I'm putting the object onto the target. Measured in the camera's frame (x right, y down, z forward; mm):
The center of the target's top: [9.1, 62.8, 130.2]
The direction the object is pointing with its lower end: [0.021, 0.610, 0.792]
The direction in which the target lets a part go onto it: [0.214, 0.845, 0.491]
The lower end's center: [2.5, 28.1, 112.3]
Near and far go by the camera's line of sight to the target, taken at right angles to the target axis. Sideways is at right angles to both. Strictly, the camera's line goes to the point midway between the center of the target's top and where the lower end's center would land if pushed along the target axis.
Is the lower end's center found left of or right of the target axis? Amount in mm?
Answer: 2.1 mm right
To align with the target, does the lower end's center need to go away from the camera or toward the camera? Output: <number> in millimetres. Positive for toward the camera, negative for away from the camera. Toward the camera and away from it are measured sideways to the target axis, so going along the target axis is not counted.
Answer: 1.6
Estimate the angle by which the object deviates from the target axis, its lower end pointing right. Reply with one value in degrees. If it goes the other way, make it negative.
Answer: -5.9
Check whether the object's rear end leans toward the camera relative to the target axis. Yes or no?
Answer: Yes
